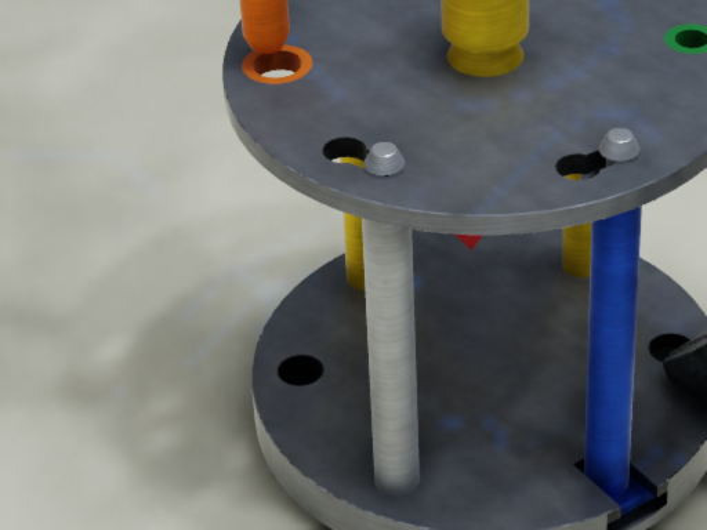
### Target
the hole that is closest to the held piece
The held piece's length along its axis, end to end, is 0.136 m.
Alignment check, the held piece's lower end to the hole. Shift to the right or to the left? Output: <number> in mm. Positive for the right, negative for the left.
2.1
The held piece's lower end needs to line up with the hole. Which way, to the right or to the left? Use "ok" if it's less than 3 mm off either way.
ok
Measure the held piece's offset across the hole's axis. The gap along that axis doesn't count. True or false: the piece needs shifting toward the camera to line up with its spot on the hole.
True
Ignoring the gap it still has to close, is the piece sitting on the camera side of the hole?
No
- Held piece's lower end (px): [267, 44]
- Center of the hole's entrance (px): [277, 64]
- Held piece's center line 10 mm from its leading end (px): [264, 11]
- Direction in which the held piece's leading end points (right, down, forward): [0.05, 0.78, 0.63]
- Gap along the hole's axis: 4.7 mm
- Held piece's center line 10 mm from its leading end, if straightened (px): [264, 11]
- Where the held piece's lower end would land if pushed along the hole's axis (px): [268, 60]
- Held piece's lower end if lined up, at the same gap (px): [276, 48]
